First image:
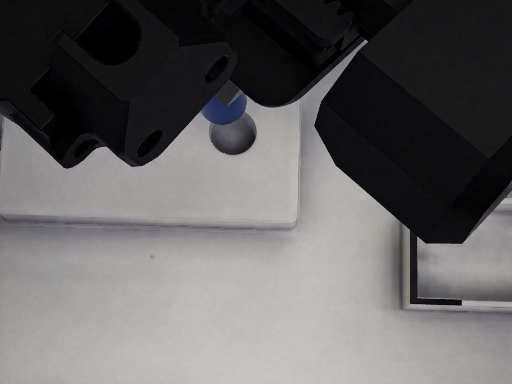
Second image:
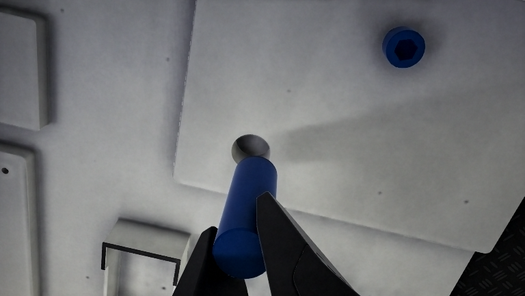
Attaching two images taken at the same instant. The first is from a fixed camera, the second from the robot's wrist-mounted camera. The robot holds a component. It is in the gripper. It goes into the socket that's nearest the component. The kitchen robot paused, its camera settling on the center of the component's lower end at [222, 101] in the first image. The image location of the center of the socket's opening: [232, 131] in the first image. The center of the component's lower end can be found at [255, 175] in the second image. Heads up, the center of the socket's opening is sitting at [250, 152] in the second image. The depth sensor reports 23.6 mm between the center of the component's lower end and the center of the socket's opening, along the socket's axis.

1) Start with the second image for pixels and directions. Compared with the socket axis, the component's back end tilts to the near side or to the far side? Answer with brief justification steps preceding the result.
Leading end at [255, 175]
30 mm back along its center line: [248, 217]
If it were straight, that would be at [246, 223]
The difference has a component of 6.5 px to the near side
At about 2.65 px/mm, that's 6.5 / 2.65 = 2.5 mm
Its back end leans asin(2.5 / 30) = 5° that way, so its leading end points to the far side
Answer: near side

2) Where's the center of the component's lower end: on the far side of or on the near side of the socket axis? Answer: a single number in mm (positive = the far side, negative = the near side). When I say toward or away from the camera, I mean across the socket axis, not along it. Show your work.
The second image: leading end at [255, 175], socket at [250, 152]
The first image: leading end at [222, 101], socket at [232, 131]
Let g be the gap along the axis, d the offset away from the second image's camera, and s the offset to the right in the second image
s ≈ 3.9 mm
In the second image it looks 7.9 mm out along the axis: 0.46 g + 0.89 d - 0.02 s = 7.9
In the first image it looks -3.0 mm across the axis (right is positive): 1.0 d + 0.04 s = -3.0
Solving: g = 23.4 mm, d = -3.2 mm
Answer: -3.2

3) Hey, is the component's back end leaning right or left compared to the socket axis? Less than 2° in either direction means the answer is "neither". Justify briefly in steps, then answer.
Leading end at [255, 175]
30 mm back along its center line: [248, 217]
If it were straight, that would be at [246, 223]
The difference has a component of 1.0 px right
At about 3.24 px/mm, that's 1.0 / 3.24 = 0.3 mm
Its back end leans asin(0.3 / 30) = 1° that way, so its leading end points left
Answer: neither
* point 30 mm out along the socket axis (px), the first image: [232, 107]
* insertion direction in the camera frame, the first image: [-0.02, 0.20, 0.98]
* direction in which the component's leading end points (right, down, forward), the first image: [0.07, 0.21, 0.97]
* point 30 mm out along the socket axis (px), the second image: [241, 189]
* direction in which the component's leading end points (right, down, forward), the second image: [0.06, -0.37, 0.93]
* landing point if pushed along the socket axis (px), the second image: [261, 148]
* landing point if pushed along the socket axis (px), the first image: [223, 120]

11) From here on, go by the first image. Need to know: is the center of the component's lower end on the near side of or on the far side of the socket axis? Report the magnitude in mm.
far side, 4.1 mm

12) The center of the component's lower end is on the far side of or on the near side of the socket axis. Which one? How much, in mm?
far side, 4.1 mm
